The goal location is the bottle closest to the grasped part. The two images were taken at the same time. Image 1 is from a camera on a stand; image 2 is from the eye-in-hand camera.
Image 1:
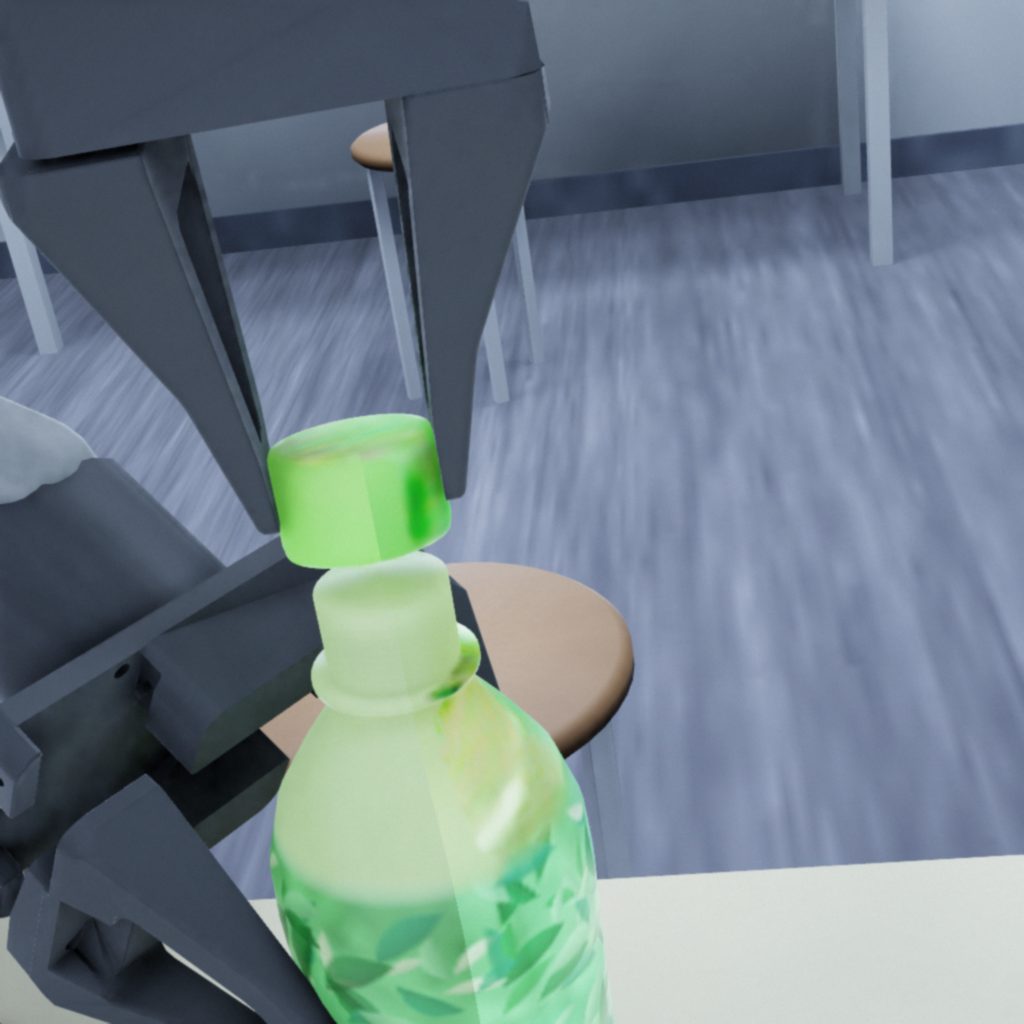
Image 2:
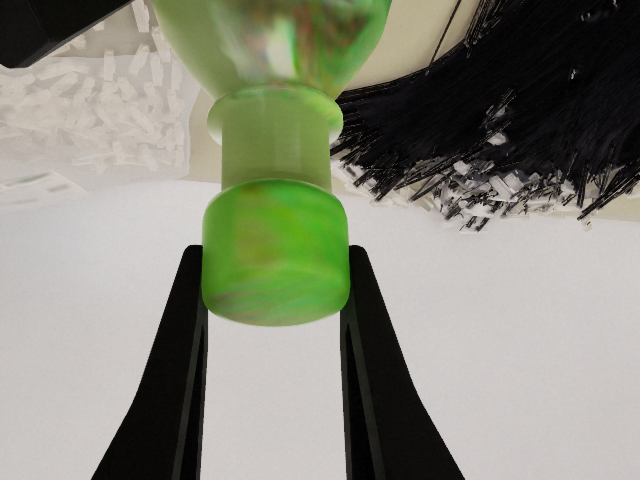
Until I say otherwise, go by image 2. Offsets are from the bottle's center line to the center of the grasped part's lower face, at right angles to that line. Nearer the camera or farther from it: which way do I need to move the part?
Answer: Farther from it.
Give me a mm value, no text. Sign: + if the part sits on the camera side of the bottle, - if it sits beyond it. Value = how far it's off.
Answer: 3.7
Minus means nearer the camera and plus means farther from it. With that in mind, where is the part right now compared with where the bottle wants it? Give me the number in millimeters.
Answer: -3.7 mm
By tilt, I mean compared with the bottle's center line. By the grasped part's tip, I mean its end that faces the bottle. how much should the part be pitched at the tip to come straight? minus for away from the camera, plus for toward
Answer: +10°
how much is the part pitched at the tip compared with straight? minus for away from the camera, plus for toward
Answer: -10°
